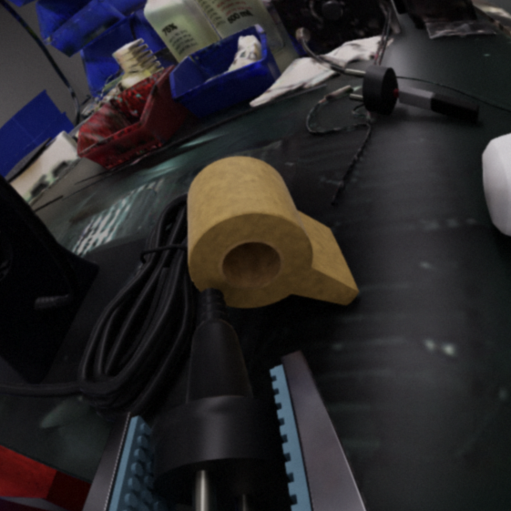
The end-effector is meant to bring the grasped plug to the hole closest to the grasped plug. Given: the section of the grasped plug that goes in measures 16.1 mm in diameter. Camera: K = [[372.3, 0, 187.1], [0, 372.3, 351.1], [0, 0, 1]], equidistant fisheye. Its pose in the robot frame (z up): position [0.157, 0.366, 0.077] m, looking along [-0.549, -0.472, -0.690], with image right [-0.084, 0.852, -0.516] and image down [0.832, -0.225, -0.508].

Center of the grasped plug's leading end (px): [210, 292]
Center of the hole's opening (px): [251, 265]
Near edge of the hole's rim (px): [249, 242]
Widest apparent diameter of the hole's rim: 59 px
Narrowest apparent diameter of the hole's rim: 45 px
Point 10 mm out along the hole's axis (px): [255, 287]
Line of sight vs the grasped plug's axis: 40°
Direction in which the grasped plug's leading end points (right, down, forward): [-0.01, -0.76, 0.65]
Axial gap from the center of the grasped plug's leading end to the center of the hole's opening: 3 mm
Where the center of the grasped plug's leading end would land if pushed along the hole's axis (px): [210, 286]
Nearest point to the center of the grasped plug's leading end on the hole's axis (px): [252, 271]

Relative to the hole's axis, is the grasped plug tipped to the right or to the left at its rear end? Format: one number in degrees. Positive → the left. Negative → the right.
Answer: -1

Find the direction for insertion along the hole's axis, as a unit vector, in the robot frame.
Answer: [-0.99, -0.11, 0.00]

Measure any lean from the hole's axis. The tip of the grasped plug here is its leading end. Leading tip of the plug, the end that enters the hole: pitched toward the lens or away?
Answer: Away

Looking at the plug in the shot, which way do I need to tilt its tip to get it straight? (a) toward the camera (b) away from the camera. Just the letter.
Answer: a

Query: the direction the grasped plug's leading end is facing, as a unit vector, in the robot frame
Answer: [-0.99, -0.15, -0.06]

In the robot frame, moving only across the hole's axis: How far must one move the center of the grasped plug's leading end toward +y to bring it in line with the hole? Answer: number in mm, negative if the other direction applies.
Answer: 16

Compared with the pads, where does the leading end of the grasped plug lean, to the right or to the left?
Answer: Right

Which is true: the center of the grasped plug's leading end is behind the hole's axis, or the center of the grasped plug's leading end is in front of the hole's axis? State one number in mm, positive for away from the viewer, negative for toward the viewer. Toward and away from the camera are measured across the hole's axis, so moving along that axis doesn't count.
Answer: 7

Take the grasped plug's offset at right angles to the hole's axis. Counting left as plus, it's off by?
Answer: 14 mm

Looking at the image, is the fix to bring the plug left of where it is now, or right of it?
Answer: The fix is to bring it right.
